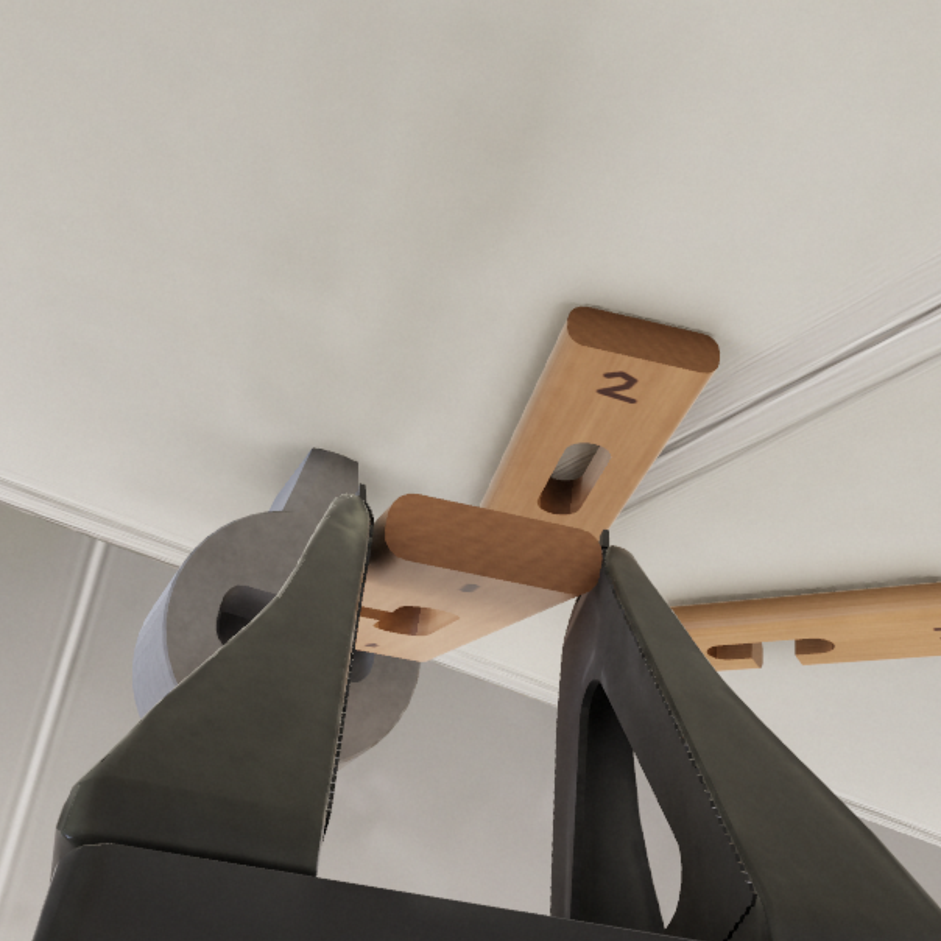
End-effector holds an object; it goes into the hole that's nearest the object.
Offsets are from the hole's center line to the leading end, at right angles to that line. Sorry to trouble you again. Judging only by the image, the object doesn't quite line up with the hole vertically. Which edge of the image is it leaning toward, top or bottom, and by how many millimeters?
Bottom, 4.8 mm
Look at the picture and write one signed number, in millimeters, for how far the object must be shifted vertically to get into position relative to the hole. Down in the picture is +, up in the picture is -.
-4.8 mm
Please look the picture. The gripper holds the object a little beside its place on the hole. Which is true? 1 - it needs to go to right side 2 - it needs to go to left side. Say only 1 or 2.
2
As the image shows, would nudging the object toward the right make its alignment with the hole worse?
Yes
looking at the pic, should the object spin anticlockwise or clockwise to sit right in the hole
clockwise
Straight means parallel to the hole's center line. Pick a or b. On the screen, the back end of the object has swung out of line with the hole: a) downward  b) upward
a
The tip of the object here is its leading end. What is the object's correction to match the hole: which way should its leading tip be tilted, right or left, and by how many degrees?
Left, 9 degrees
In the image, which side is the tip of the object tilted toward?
Right
